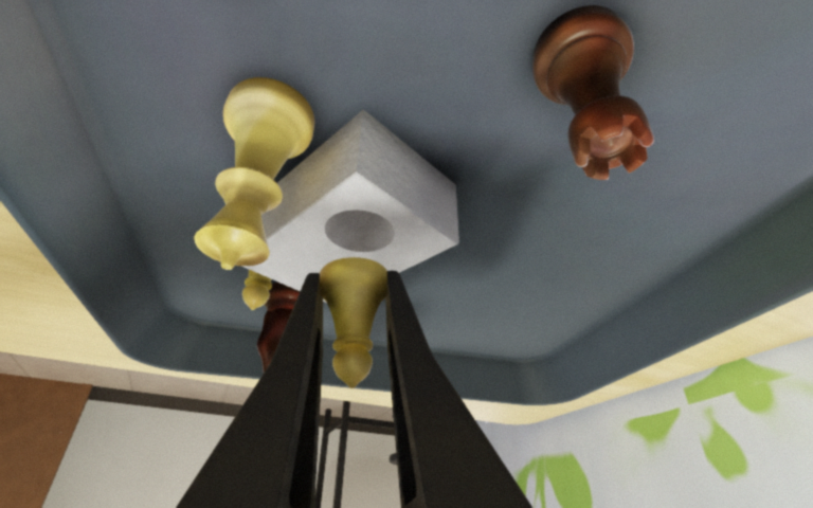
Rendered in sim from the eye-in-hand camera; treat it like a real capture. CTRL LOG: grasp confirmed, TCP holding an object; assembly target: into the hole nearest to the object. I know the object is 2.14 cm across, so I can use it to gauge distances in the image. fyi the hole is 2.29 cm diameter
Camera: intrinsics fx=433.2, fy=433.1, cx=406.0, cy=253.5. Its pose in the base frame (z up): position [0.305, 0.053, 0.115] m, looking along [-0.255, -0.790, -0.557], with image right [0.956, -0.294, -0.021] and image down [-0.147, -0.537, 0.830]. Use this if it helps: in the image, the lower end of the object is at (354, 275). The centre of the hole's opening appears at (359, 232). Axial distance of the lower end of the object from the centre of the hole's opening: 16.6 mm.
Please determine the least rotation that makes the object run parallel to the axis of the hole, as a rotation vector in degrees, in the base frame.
[-1, -4, 0]

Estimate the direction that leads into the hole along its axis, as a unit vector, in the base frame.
[0.00, 0.00, -1.00]

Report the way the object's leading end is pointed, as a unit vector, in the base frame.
[-0.07, 0.02, -1.00]
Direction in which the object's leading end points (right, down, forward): [-0.05, -0.83, 0.56]
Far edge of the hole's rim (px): (357, 251)
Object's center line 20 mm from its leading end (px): (353, 336)
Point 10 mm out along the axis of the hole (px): (357, 257)
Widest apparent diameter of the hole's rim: 70 px
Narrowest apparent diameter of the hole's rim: 41 px

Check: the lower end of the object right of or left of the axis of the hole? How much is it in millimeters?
0.3 mm left
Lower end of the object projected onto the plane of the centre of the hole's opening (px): (358, 232)

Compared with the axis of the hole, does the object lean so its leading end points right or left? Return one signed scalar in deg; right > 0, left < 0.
-4

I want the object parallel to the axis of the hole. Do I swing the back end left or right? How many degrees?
4° left
